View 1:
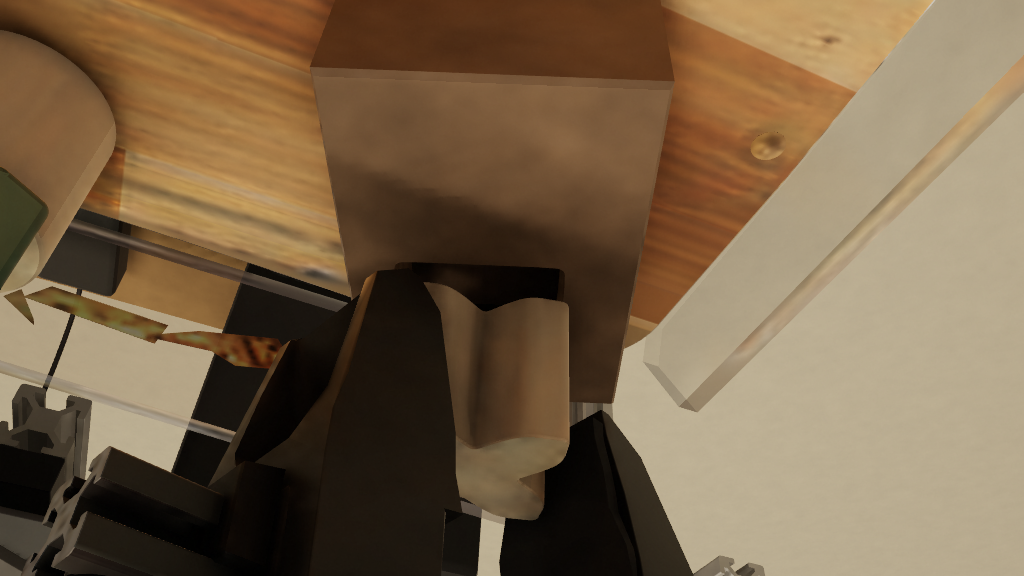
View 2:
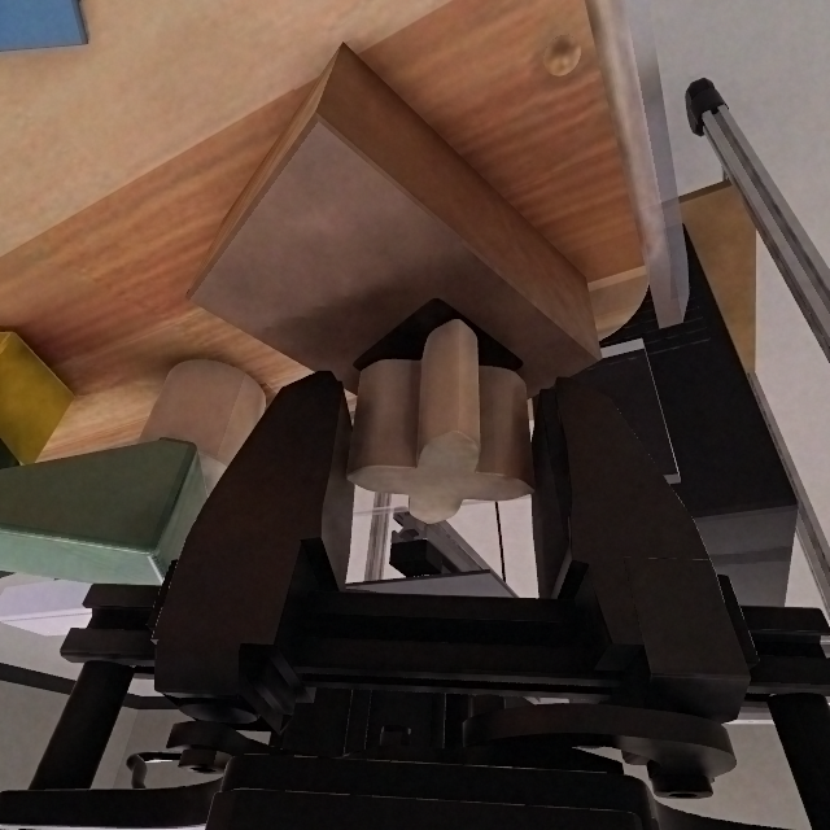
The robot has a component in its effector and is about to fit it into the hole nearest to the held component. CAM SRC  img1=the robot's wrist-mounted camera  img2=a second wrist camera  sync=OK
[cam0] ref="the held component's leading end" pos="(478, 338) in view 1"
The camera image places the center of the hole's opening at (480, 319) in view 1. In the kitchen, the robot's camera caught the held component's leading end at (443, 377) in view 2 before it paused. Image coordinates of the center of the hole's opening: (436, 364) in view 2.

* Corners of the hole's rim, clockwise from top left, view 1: (392, 261), (566, 268), (556, 370), (405, 364)
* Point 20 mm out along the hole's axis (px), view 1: (471, 424)
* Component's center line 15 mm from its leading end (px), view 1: (471, 417)
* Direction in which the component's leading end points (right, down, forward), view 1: [0.04, -0.74, 0.67]
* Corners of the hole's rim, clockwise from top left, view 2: (349, 364), (435, 294), (527, 363), (437, 417)
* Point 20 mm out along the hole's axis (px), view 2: (432, 446)
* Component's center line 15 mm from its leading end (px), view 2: (441, 439)
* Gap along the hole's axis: 2.2 mm
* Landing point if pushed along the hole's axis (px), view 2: (443, 369)
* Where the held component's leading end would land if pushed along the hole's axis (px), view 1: (479, 328)

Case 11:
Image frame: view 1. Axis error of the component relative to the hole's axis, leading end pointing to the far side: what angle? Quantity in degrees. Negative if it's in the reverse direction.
-1

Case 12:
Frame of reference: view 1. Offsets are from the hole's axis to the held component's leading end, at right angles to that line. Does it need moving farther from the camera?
No.

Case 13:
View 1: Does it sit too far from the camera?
Yes.

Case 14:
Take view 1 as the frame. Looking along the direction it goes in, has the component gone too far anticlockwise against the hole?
No

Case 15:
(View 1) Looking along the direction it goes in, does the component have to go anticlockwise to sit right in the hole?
Yes

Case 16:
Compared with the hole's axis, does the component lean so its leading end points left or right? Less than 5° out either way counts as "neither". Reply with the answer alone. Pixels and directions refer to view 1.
neither

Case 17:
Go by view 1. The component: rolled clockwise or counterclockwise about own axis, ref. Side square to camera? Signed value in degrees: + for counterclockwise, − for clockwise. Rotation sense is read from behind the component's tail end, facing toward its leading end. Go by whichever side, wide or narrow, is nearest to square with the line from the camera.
-5
